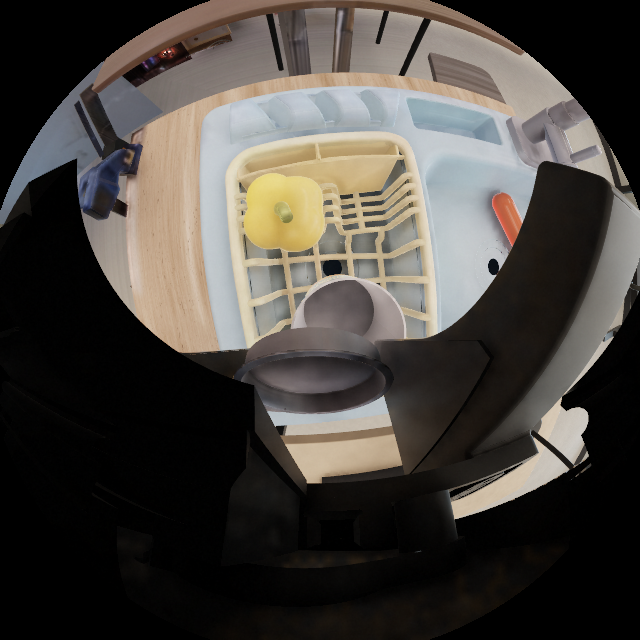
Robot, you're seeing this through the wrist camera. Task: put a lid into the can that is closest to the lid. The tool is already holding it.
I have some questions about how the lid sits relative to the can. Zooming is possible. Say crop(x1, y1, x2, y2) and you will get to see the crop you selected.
crop(130, 190, 450, 510)
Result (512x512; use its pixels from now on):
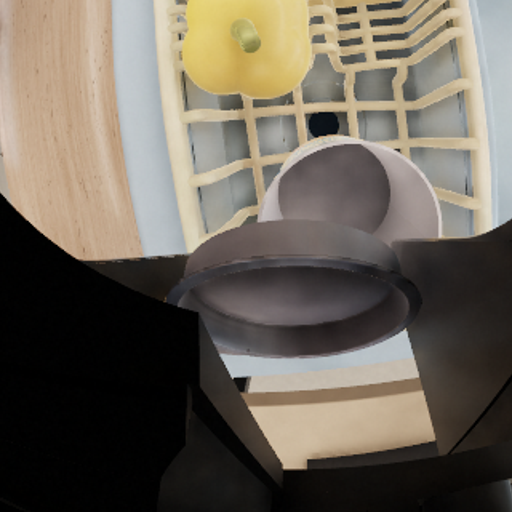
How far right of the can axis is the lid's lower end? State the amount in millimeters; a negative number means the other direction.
-19.5
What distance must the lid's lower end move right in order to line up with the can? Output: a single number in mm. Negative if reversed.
19.5
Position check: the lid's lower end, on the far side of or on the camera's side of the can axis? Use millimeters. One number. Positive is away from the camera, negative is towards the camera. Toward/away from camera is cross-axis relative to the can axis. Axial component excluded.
4.5
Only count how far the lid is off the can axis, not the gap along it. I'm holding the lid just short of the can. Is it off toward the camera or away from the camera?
It's off away from the camera.
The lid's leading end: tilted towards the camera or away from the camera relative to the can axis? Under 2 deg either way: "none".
towards
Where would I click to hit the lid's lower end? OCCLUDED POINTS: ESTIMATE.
(292, 284)
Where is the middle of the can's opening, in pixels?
(351, 236)
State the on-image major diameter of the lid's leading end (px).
215
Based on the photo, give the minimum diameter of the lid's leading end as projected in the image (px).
105
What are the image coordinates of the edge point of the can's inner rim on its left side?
(260, 250)
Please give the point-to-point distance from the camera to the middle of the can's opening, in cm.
12.1 cm
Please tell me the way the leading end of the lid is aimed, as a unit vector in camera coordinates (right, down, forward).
[-0.03, -0.77, 0.63]
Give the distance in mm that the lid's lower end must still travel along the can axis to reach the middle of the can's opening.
21.4 mm
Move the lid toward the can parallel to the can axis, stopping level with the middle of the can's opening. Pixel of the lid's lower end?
(294, 258)
